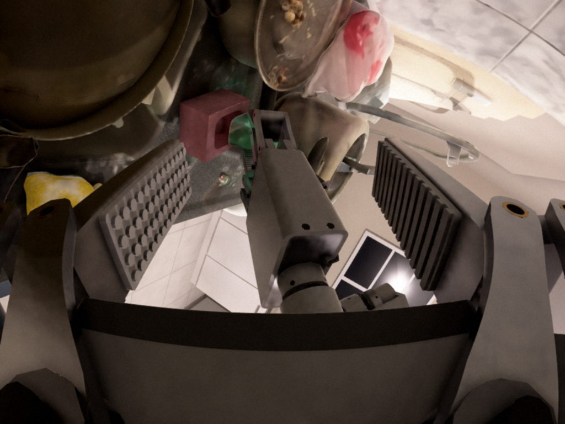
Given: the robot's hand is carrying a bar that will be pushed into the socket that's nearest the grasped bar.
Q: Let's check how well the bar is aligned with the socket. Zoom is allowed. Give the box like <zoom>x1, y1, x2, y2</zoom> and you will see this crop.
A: <zoom>170, 90, 270, 190</zoom>
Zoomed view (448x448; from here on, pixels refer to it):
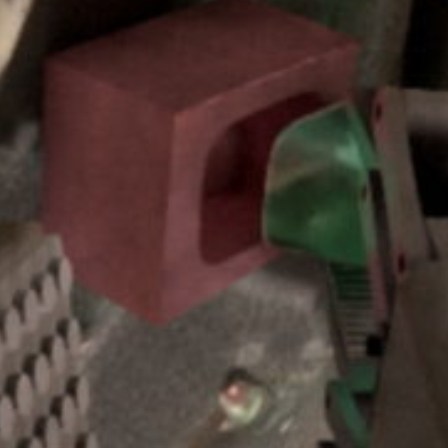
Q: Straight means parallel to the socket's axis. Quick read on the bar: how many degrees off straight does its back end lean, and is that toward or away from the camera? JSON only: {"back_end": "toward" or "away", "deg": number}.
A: {"back_end": "toward", "deg": 2}
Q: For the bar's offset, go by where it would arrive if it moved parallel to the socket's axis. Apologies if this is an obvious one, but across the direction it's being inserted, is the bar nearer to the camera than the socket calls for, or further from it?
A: further
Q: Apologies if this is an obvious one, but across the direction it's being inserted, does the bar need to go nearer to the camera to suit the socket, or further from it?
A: nearer
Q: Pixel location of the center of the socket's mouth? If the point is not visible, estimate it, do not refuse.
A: (262, 178)
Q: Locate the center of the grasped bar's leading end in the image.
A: (320, 170)
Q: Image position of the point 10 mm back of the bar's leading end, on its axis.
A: (348, 184)
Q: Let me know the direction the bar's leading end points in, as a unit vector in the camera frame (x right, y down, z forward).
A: [-0.82, -0.51, 0.27]
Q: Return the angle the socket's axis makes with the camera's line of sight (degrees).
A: 59°
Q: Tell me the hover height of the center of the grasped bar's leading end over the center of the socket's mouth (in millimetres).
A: 6.4 mm
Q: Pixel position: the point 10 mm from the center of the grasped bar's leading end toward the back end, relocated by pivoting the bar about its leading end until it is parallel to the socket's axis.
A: (349, 184)
